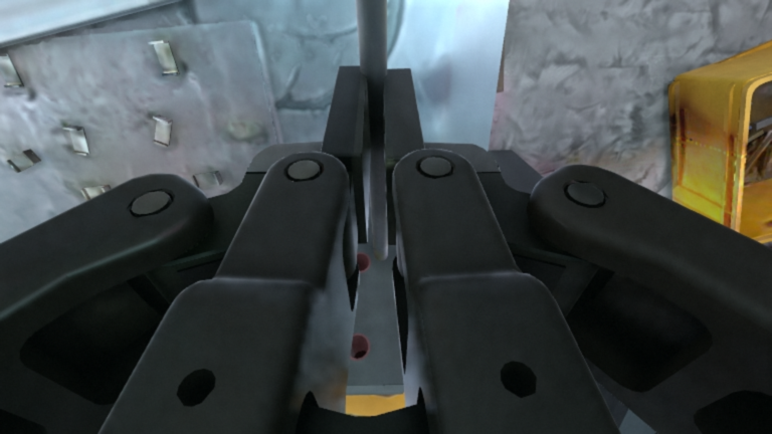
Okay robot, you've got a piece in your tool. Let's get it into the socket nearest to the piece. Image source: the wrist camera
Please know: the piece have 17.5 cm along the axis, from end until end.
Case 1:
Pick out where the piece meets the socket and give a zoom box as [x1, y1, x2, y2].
[340, 200, 450, 310]
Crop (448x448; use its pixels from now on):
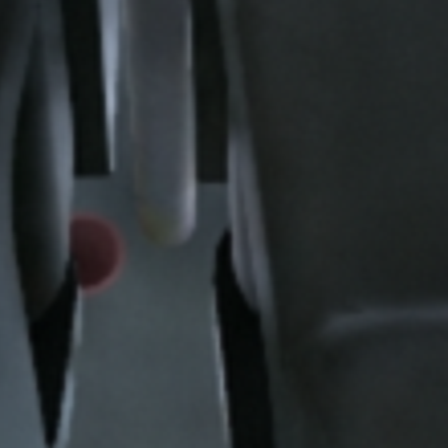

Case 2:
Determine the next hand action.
Move the piece 9.6 mm to the left and 2.0 mm toward the viewer. Then push it straight in.

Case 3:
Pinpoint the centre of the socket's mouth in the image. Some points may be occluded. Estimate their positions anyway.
(80, 253)

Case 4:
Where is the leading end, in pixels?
(166, 224)

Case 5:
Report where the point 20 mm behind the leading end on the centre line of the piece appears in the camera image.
(163, 128)

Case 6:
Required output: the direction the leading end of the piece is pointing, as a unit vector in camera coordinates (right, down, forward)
[0.01, 0.56, 0.83]

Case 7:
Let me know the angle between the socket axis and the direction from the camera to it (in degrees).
26

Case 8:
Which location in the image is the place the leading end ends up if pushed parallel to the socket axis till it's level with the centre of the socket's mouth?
(167, 226)

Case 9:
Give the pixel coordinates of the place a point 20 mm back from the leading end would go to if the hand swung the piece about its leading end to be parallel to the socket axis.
(162, 130)
